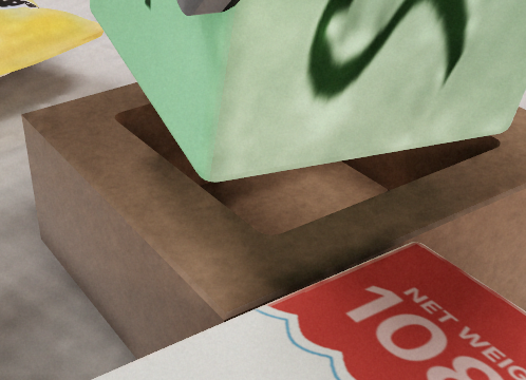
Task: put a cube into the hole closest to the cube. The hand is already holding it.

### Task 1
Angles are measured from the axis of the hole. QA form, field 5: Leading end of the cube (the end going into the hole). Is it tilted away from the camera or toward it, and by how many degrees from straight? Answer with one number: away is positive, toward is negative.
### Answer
6°
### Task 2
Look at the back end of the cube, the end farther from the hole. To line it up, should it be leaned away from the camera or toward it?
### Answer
Away
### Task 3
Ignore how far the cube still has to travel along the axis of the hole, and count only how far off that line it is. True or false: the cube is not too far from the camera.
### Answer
True
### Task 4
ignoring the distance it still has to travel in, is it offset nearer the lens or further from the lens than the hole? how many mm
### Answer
nearer the lens, 18.8 mm
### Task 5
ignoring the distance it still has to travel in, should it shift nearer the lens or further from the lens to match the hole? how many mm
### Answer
further from the lens, 18.8 mm
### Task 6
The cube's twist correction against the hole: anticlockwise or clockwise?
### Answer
The twist correction is anticlockwise.
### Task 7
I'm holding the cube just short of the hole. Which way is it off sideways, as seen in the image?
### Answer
Left.
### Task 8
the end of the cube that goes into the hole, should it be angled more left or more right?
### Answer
right
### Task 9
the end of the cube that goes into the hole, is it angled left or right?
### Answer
left
